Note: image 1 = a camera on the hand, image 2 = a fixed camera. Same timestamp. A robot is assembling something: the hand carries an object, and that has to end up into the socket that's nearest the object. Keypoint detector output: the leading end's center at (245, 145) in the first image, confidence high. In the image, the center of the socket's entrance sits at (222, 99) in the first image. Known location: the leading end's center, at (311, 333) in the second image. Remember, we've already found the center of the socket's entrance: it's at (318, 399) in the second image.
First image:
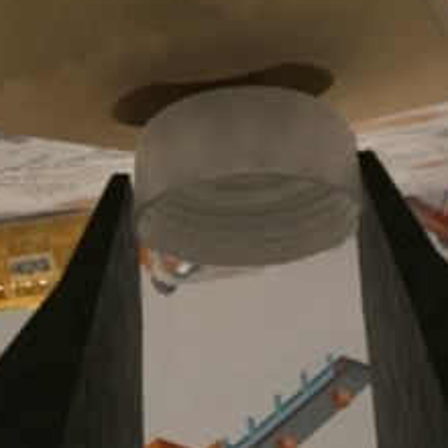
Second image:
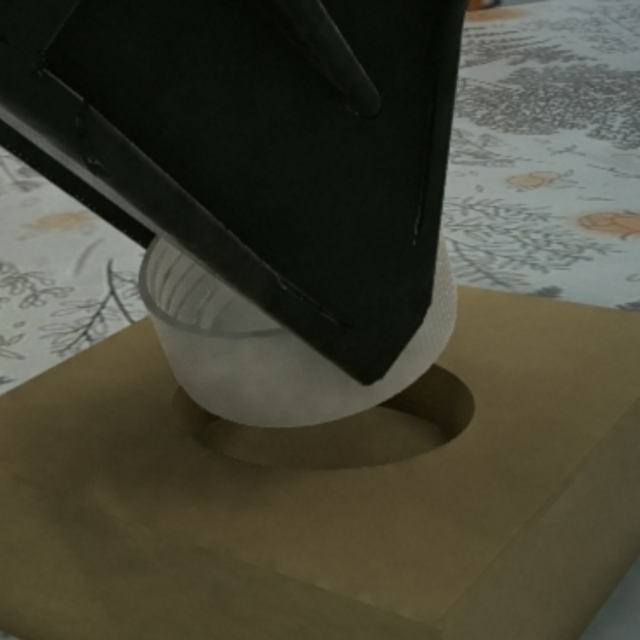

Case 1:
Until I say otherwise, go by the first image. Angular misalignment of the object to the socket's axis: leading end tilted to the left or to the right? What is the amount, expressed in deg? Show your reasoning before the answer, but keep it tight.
Leading end at (245, 145)
10 mm back along its center line: (248, 194)
If it were straight, that would be at (254, 199)
The difference has a component of 5.3 px to the left
At about 5.64 px/mm, that's 5.3 / 5.64 = 0.9 mm
Its tail end leans asin(0.9 / 10) = 5° that way, so its leading end points to the right
So: 5° right
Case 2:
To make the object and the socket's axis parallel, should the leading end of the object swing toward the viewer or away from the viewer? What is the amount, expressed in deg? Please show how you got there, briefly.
If it were straight, the object would be seen about 80° from end-on
It's seen about 60° from end-on
Its tail end leans 80 - 60 = 20° toward the viewer, so its leading end points away from the viewer
So: 20° toward
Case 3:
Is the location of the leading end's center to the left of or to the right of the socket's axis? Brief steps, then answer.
Leading end at (245, 145), socket at (222, 99)
Gap along the axis ≈ 8.8 mm
Pushed straight in, it lands at (238, 98)
Its miss has a component of 15.4 px to the right
Scale that way ≈ 5.47 px/mm
Offset = 15.4 / 5.47 = 2.8 mm
So: right
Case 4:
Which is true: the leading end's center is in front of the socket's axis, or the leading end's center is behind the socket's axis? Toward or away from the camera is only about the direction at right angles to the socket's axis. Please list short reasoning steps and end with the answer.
The first image: leading end at (245, 145), socket at (222, 99)
The second image: leading end at (311, 333), socket at (318, 399)
Let g be the gap along the axis, d the offset away from the first image's camera, and s the offset to the right in the first image
s ≈ 2.8 mm
In the first image it looks 8.8 mm out along the axis: 0.97 g + 0.25 d = 8.8
In the second image it looks -0.7 mm across the axis (right is positive): 0.81 d - 0.59 s = -0.7
Solving: g = 8.8 mm, d = 1.2 mm
So: behind
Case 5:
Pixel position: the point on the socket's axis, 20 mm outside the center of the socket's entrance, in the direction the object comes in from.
(239, 207)
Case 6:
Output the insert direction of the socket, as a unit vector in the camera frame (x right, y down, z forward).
[-0.15, -0.98, 0.11]
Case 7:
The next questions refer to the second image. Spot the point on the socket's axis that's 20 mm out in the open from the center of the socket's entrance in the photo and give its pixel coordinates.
(315, 264)
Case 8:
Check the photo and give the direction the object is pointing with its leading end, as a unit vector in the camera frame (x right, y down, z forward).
[0.36, 0.77, 0.52]
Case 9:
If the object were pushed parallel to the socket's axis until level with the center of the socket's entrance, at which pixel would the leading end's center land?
(313, 390)
